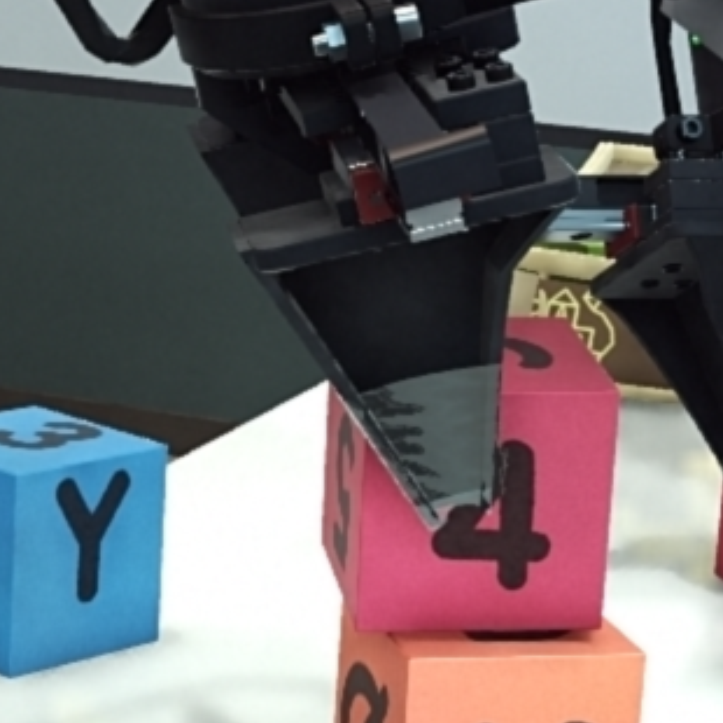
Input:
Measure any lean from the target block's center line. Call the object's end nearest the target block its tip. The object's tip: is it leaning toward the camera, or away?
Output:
away
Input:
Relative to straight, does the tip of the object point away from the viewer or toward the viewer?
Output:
away
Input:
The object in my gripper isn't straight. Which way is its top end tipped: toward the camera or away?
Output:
Toward the camera.
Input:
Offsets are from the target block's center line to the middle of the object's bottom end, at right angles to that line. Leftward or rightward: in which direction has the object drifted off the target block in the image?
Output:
Leftward
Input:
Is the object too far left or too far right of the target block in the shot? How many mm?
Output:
Left, 7.4 mm
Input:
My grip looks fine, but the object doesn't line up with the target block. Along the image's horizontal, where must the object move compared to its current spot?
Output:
To the right of it.
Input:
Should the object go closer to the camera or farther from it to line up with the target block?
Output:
Closer
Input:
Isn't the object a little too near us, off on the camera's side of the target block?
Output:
No
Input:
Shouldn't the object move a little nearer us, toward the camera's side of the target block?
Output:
Yes
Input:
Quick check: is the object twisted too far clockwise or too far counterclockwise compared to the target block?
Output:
clockwise
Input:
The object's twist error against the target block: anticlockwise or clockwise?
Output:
The twist error is clockwise.
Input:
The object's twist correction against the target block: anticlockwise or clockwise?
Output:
The twist correction is anticlockwise.
